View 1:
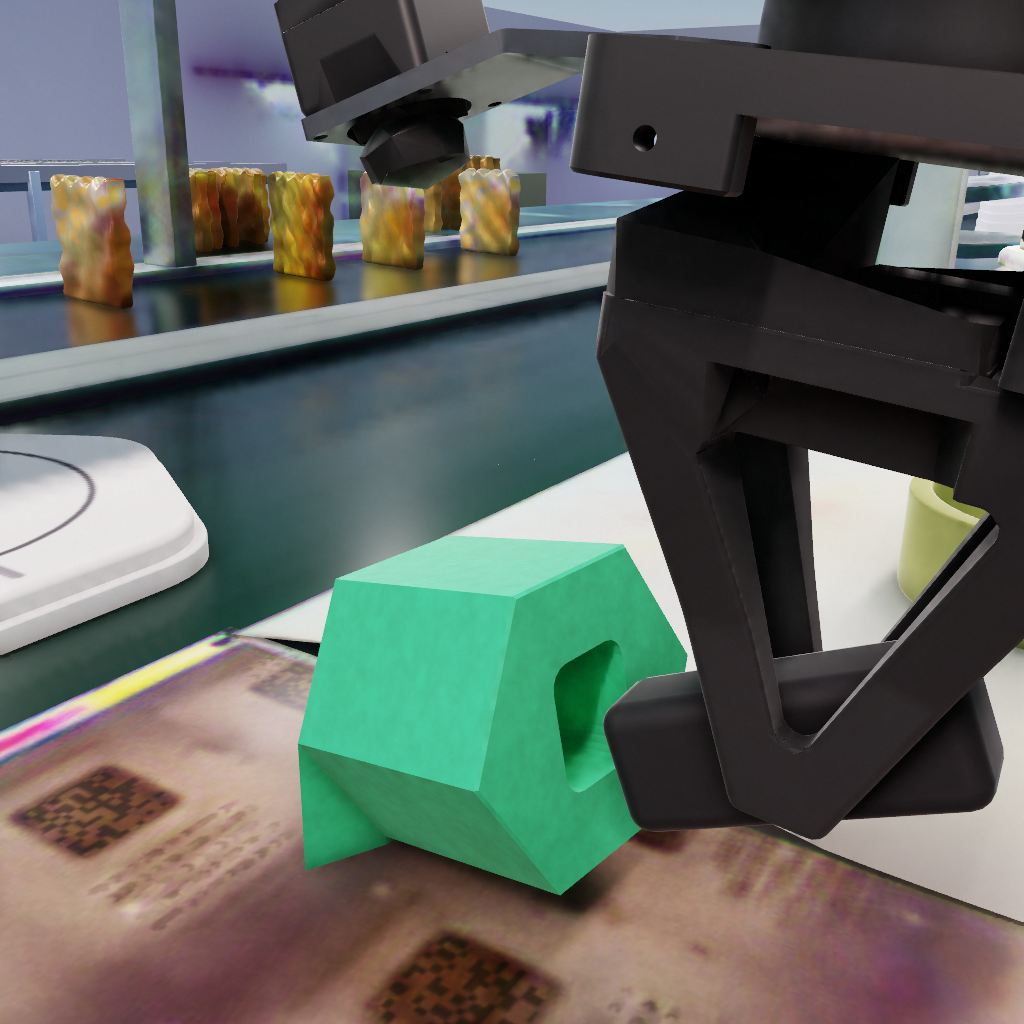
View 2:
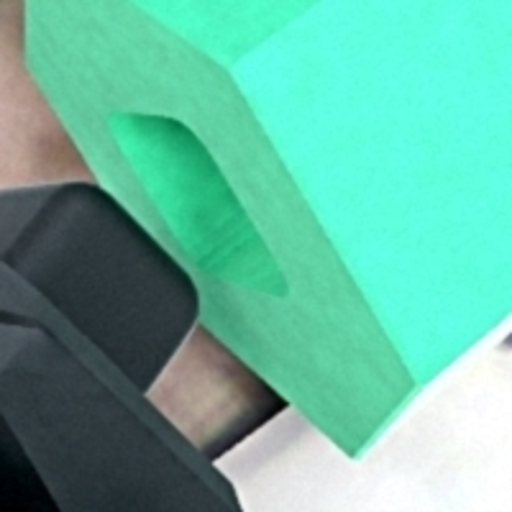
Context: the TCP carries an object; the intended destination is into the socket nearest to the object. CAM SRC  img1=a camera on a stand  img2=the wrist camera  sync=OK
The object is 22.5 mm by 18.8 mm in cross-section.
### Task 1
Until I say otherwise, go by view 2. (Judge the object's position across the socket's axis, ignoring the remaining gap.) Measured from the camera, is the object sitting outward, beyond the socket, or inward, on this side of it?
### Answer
Outward
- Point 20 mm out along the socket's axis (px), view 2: (21, 329)
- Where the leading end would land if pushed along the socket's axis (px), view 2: (165, 189)
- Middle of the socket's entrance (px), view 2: (193, 201)
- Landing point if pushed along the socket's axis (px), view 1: (597, 747)
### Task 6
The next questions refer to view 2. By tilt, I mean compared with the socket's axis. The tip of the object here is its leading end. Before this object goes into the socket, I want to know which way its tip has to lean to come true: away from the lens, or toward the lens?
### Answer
Toward the lens
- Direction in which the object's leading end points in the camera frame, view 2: [0.58, -0.69, 0.44]
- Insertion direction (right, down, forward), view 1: [-0.74, -0.02, 0.67]
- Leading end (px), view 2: (105, 233)
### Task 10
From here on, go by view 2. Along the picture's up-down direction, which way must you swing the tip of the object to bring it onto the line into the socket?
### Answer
Downward
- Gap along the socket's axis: 7.3 mm
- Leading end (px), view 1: (631, 754)
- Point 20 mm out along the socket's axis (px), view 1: (693, 733)
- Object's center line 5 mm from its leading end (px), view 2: (74, 273)
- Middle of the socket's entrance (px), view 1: (595, 714)
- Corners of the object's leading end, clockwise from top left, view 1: (592, 717), (632, 680), (666, 788), (629, 834)
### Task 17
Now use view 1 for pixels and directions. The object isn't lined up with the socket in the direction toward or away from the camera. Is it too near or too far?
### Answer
Too far
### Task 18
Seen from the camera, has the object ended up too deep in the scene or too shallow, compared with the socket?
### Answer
Too deep
